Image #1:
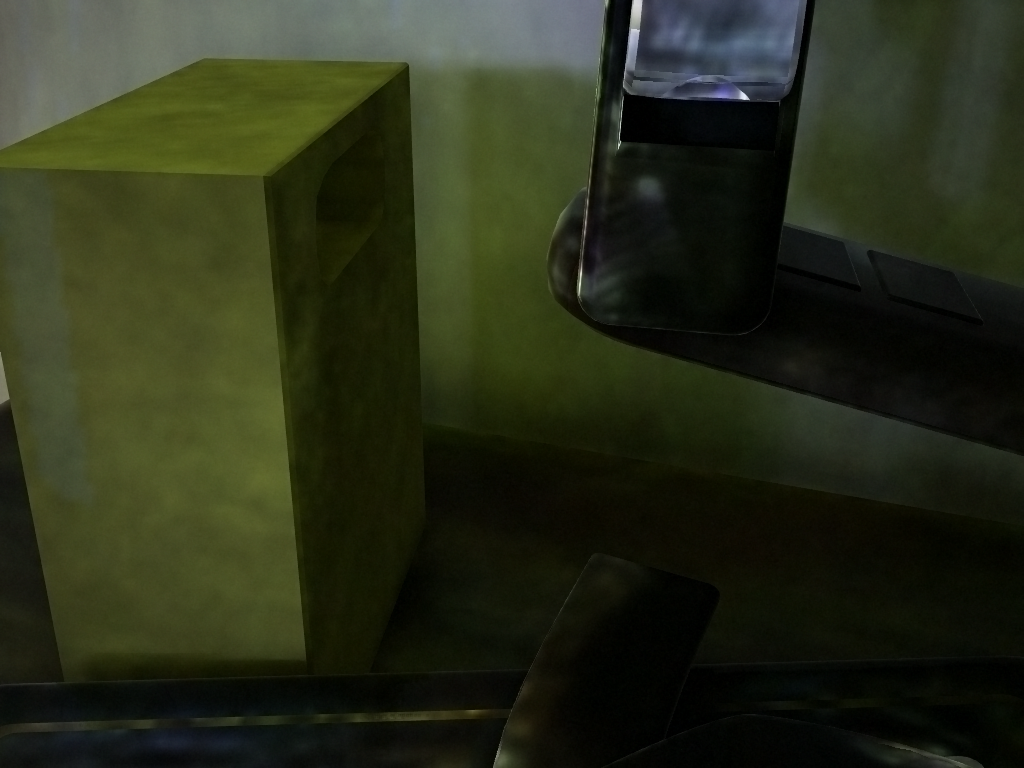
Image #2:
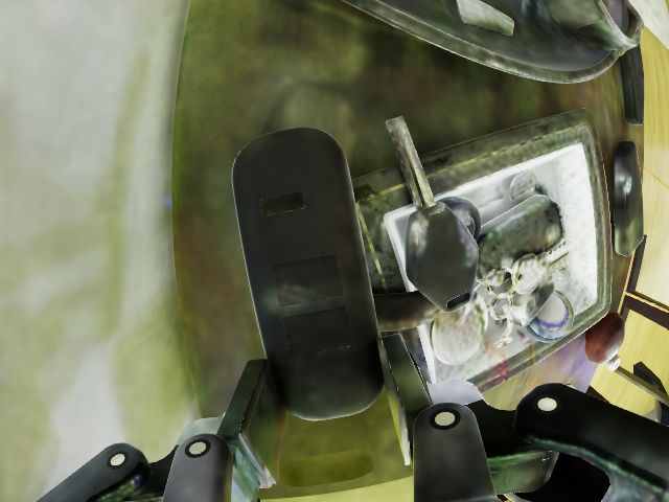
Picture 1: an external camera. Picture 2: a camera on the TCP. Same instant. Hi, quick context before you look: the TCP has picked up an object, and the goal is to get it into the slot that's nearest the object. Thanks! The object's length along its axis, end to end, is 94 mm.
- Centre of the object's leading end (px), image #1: [553, 234]
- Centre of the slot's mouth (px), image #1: [353, 200]
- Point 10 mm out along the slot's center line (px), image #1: [423, 202]
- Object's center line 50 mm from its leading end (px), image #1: [925, 338]
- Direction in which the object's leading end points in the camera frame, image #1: [-0.96, -0.27, 0.02]
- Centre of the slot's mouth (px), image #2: [325, 468]
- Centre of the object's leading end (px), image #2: [337, 414]
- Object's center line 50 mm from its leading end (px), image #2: [306, 268]
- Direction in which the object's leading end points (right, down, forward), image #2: [0.19, 0.98, 0.01]
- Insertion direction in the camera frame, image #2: [0.18, 0.95, 0.25]
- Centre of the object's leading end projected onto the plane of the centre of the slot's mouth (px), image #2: [350, 462]
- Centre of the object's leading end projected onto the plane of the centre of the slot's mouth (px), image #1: [336, 226]
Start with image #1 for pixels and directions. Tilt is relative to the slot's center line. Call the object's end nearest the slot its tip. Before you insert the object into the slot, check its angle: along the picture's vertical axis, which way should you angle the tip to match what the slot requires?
Down
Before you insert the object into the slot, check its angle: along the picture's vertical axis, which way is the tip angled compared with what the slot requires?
Up
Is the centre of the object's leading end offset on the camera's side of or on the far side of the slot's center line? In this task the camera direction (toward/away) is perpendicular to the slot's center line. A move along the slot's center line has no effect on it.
Camera's side
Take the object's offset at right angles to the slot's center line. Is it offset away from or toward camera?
Toward
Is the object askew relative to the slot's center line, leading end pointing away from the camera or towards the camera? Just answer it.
Towards
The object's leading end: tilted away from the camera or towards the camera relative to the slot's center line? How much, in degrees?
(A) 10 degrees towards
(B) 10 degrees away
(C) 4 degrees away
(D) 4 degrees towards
D
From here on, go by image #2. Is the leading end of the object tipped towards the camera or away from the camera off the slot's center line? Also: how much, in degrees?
Towards, 14 degrees
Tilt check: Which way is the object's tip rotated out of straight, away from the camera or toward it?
The tip is rotated 14° toward the camera.
